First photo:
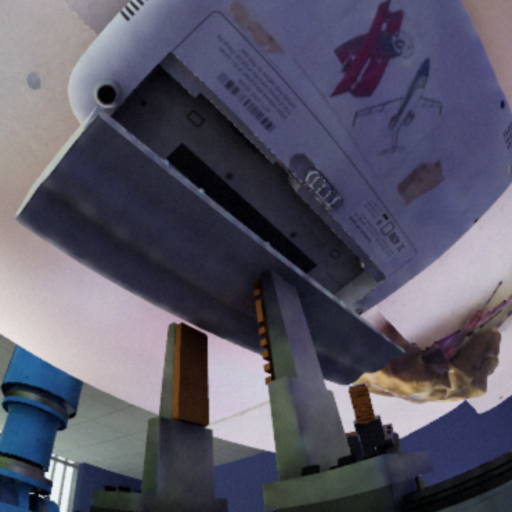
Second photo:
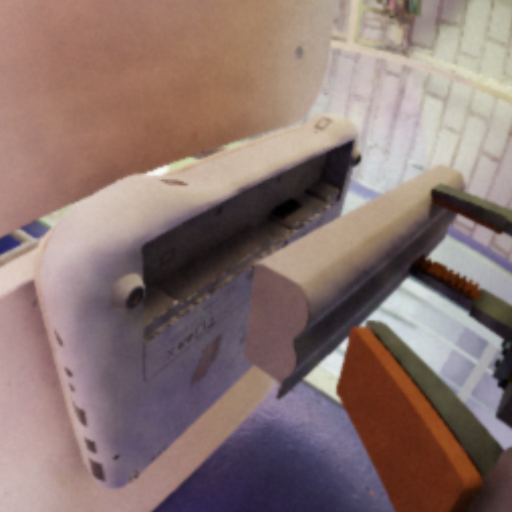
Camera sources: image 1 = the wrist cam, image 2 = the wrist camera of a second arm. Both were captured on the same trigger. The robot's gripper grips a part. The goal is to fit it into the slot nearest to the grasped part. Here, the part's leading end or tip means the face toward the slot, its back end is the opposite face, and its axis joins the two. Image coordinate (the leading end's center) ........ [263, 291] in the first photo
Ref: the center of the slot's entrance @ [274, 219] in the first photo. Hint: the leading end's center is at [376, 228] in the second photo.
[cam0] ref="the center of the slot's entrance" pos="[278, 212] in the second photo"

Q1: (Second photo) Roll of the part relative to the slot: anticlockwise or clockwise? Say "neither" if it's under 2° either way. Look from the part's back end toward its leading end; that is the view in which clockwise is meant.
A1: neither
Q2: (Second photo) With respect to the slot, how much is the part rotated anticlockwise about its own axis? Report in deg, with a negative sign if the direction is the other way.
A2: -1
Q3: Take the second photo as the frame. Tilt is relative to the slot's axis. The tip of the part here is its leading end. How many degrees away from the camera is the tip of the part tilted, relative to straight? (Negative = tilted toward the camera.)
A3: 7°
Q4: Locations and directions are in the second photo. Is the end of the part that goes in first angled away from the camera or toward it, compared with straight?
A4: away
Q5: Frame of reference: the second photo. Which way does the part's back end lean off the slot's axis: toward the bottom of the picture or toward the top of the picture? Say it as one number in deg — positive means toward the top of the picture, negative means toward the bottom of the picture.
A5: 1
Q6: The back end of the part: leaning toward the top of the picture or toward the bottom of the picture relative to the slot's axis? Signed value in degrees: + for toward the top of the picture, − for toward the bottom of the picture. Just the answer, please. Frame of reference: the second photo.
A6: 1
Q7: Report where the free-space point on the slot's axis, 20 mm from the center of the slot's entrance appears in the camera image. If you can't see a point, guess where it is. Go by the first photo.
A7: [281, 241]
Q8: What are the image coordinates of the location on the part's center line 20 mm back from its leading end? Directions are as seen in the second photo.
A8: [411, 246]
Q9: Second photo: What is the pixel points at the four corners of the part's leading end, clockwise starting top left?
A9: [254, 261], [438, 163], [424, 216], [242, 356]
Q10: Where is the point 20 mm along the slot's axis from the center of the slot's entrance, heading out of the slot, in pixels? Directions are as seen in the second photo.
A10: [310, 227]
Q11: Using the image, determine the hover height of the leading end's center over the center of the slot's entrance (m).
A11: 0.0512 m
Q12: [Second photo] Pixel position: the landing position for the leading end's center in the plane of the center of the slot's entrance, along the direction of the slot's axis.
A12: [288, 188]
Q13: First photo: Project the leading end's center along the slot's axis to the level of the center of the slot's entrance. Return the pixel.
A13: [249, 224]
